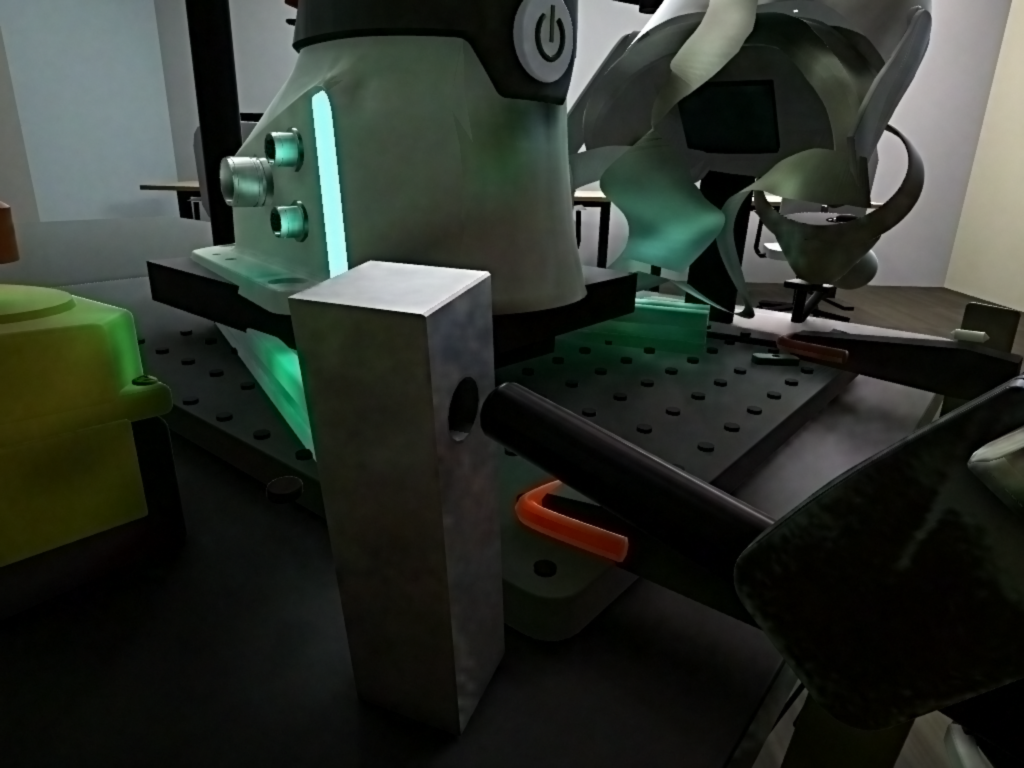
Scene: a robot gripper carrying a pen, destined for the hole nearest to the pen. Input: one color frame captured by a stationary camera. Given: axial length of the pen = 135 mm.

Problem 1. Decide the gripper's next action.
Swing the pen's tail end 16° up in the image and 15° farther from the camera, pivoting on its leading end. Shift the pen 1.3 mm down in the image and 2.2 mm closer to the camera. Then slide it straight in.
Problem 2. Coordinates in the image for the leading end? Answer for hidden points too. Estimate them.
[496, 406]
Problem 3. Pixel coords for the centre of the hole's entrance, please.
[464, 408]
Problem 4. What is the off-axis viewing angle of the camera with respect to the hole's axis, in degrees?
65
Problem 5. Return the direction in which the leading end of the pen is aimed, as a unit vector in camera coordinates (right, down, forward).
[-0.73, -0.38, 0.57]
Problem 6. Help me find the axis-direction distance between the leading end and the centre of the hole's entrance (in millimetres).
5.1
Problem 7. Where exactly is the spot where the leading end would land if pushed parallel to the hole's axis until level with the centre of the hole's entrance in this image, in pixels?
[470, 402]
